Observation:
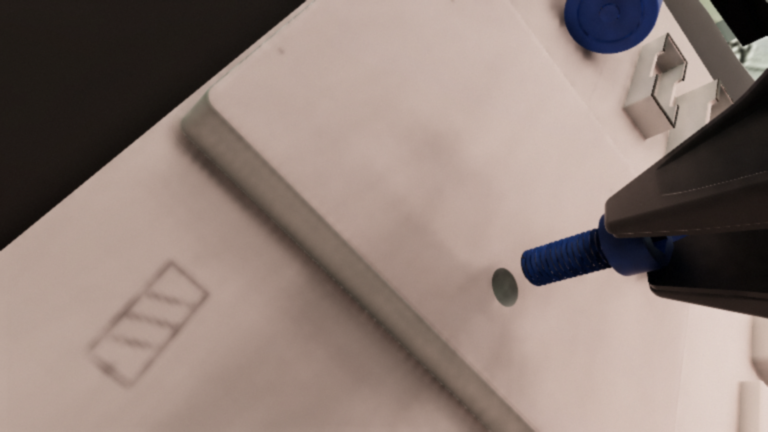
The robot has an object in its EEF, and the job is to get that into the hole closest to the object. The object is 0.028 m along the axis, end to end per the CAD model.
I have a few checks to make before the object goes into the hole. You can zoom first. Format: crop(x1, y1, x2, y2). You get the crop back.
crop(430, 140, 690, 400)
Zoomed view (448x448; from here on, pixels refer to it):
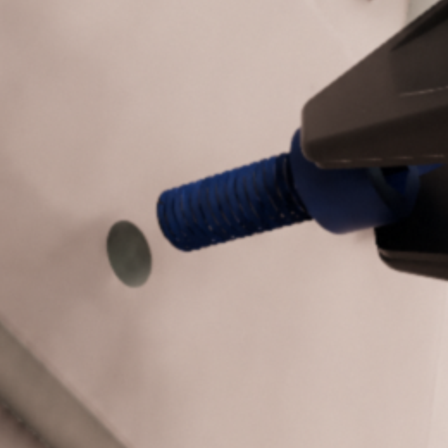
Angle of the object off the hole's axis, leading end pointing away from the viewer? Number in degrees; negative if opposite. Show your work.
Leading end at (175, 221)
20 mm back along its center line: (319, 181)
If it were straight, that would be at (319, 184)
The difference has a component of 1.2 px away from the viewer
At about 4.32 px/mm, that's 1.2 / 4.32 = 0.3 mm
Its rear end leans asin(0.3 / 20) = 1° that way, so its leading end points toward the viewer
Final answer: -1
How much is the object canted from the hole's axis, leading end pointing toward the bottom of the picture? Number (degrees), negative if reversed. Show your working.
Leading end at (175, 221)
20 mm back along its center line: (319, 181)
If it were straight, that would be at (319, 184)
The difference has a component of 2.7 px toward the top of the picture
At about 8.97 px/mm, that's 2.7 / 8.97 = 0.3 mm
Its rear end leans asin(0.3 / 20) = 1° that way, so its leading end points toward the bottom of the picture
Final answer: 1
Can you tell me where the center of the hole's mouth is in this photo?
(130, 253)
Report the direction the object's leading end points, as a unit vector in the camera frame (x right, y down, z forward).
[-0.62, 0.30, 0.72]
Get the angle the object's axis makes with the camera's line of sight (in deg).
56
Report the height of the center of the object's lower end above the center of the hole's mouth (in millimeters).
8.8
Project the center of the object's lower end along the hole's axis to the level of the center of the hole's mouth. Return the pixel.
(122, 235)
